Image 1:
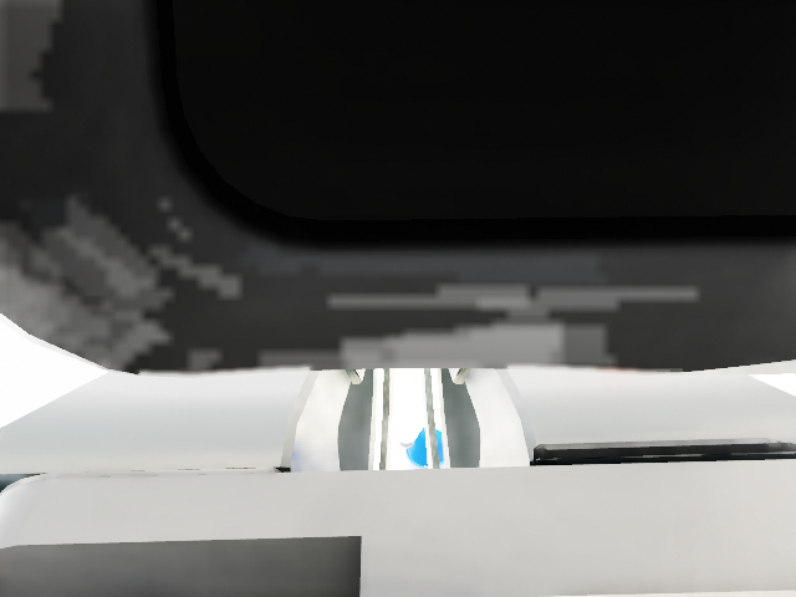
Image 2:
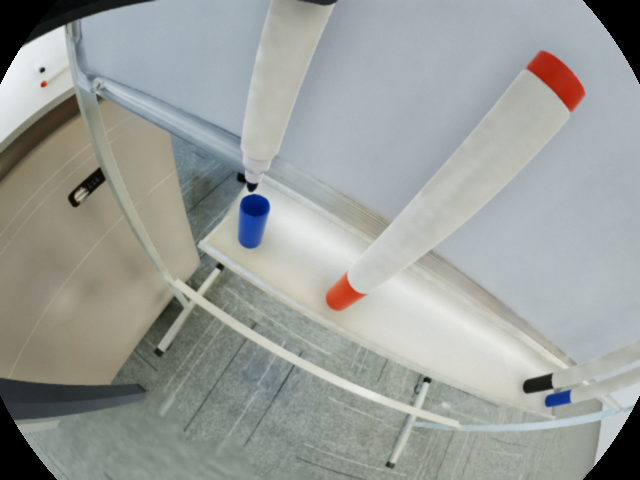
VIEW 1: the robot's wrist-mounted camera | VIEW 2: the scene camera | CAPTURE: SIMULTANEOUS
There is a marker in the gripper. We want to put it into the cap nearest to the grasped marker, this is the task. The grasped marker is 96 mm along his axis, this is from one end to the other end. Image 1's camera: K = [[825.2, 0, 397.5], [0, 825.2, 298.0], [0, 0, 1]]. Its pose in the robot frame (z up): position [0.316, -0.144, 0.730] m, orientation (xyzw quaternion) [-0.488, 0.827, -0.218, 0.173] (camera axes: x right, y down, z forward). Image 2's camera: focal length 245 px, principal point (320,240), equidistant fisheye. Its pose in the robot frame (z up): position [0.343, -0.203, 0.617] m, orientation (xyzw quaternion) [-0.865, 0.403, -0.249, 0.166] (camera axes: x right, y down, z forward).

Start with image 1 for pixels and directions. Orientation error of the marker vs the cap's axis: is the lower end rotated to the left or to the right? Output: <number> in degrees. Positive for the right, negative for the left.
-3
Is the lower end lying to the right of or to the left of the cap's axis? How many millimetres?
Left, 4.8 mm
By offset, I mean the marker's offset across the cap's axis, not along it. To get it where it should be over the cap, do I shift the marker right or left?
right
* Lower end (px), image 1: (406,445)
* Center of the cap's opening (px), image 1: (427,447)
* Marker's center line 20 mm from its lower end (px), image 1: (405,407)
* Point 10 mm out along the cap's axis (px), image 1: (425,430)
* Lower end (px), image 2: (250,191)
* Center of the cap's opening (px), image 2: (254,205)
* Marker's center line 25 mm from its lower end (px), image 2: (262,134)
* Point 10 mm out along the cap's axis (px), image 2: (257,185)
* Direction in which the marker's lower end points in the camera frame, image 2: [-0.34, 0.45, 0.83]
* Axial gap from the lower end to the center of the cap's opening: 2.0 mm
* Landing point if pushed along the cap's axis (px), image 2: (250,194)
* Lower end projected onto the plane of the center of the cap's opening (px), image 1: (407,448)
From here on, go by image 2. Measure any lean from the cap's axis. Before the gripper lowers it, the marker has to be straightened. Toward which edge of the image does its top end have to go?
Left
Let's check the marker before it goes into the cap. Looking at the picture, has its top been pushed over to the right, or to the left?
Right
